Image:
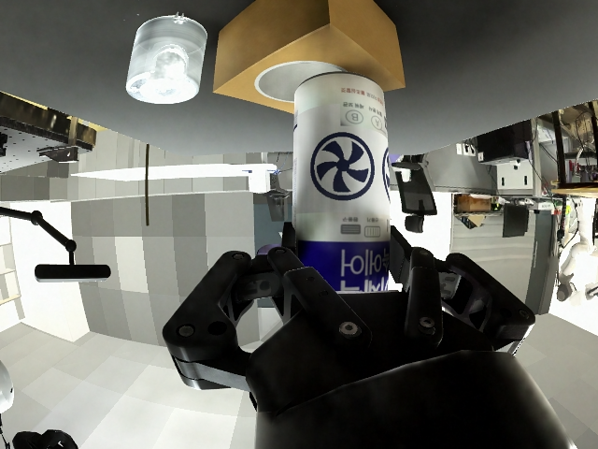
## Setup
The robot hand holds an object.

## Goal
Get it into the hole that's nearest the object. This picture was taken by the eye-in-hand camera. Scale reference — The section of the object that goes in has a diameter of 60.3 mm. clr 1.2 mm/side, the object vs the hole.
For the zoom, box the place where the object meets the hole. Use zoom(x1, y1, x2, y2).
zoom(100, 0, 470, 370)
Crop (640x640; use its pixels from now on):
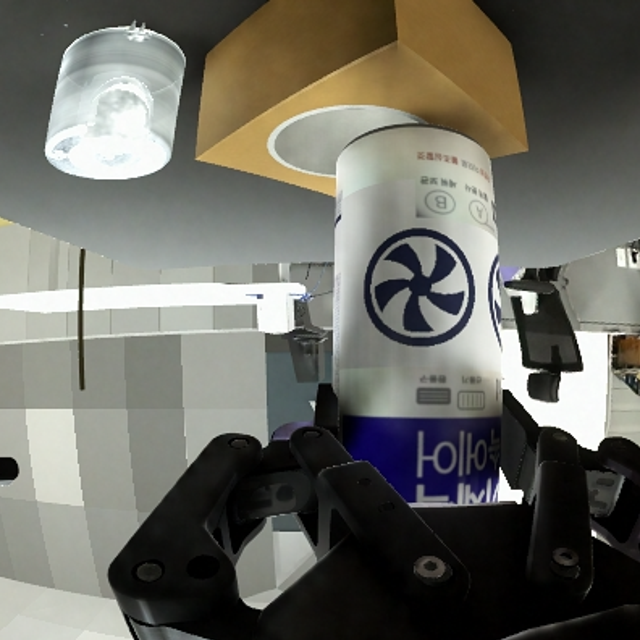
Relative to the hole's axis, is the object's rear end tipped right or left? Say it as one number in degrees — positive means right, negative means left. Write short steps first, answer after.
Leading end at (413,162)
50 mm back along its center line: (416,282)
If it were straight, that would be at (417,285)
The difference has a component of 1.9 px left
At about 2.69 px/mm, that's 1.9 / 2.69 = 0.7 mm
Its rear end leans asin(0.7 / 50) = 1° that way, so its leading end points right
So: -1
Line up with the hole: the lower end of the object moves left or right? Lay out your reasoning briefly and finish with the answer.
Leading end at (413,162), hole at (354,147)
Gap along the axis ≈ 5.9 mm
Pushed straight in, it lands at (412,149)
Its miss has a component of 58.1 px right
Scale that way ≈ 2.54 px/mm
Offset = 58.1 / 2.54 = 22.9 mm
So: Left
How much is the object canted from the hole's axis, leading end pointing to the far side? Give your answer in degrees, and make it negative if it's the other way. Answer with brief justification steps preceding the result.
If it were straight, the object would be seen about 67° from end-on
It's seen about 60° from end-on
Its rear end leans 67 - 60 = 7° to the near side, so its leading end points to the far side
So: +7
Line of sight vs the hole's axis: 64°
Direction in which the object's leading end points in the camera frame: [0.02, -1.00, 0.02]
